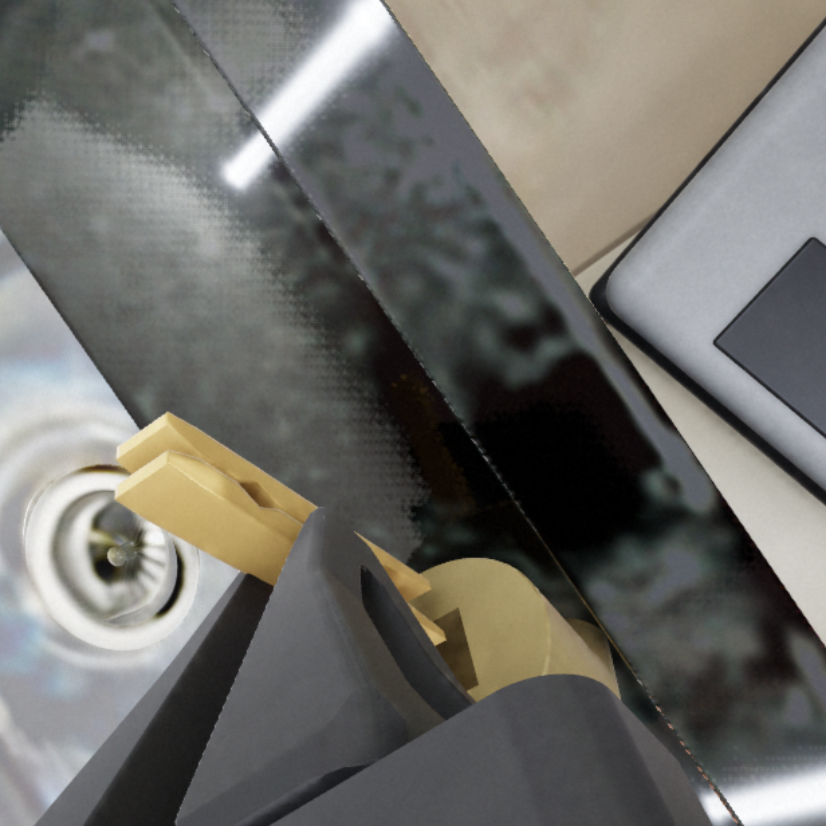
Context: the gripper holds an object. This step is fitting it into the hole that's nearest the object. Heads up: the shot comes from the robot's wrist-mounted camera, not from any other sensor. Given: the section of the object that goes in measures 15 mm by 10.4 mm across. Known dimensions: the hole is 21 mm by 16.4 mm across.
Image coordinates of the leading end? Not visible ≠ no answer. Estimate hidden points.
[417, 619]
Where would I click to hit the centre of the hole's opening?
[436, 661]
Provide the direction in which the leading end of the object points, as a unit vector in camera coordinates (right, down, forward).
[0.52, 0.46, 0.72]
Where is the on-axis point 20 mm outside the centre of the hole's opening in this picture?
[383, 615]
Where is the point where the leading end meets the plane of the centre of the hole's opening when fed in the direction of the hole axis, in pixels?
[431, 632]
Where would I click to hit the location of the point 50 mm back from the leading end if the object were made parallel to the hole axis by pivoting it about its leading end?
[266, 484]
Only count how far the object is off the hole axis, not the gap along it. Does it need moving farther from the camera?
No.
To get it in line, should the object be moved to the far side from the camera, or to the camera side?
To the camera side, 7 mm.
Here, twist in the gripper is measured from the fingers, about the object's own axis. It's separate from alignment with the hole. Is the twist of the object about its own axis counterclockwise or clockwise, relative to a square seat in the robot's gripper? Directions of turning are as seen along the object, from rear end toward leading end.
clockwise
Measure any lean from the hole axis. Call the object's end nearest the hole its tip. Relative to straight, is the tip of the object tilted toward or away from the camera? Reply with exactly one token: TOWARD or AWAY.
AWAY
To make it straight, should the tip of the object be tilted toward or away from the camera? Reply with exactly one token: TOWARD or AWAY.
TOWARD
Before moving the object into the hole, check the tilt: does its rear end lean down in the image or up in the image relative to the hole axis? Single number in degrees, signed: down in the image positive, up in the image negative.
6
